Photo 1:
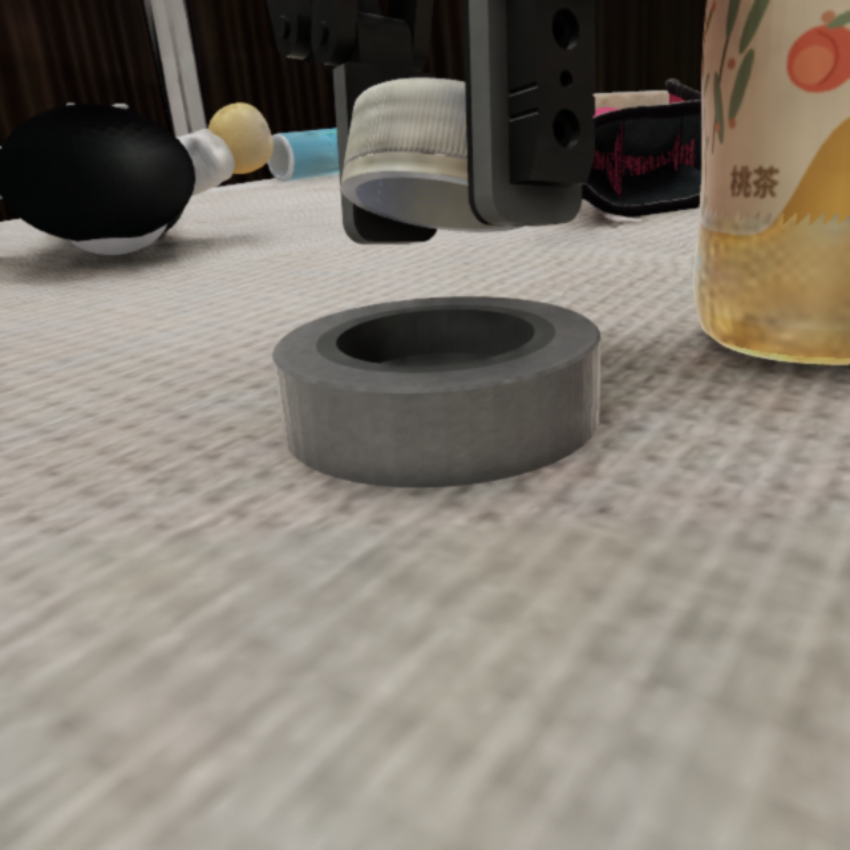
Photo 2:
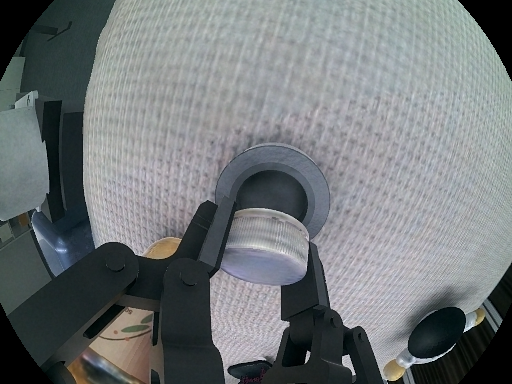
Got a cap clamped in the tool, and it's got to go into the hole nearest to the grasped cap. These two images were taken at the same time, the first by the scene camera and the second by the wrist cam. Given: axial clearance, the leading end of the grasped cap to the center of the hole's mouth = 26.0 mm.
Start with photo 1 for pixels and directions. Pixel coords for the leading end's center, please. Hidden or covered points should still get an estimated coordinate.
(438, 205)

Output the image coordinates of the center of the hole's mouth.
(435, 334)

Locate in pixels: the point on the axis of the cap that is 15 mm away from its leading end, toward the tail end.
(448, 132)

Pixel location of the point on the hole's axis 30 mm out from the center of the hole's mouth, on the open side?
(426, 187)

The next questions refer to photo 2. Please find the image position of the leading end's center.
(265, 236)

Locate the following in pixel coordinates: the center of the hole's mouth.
(271, 205)

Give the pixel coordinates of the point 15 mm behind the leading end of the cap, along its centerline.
(259, 265)

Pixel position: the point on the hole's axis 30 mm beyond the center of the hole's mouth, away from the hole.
(266, 233)

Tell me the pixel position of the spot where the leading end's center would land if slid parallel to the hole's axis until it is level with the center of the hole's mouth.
(269, 212)

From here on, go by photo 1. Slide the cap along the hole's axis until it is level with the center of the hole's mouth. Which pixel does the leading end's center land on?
(444, 329)

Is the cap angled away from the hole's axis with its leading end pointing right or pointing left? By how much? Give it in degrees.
Left, 11.5 degrees

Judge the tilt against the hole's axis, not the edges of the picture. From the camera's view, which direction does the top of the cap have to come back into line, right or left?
Left

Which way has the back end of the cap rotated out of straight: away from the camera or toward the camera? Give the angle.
Away from the camera, 22.4°

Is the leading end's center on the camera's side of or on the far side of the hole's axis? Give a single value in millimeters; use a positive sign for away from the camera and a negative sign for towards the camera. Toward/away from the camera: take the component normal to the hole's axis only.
3.6

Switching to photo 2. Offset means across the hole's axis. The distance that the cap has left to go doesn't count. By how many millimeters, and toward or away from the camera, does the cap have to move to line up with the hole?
4.2 mm toward the camera.

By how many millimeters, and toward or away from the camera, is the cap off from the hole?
4.2 mm away from the camera.
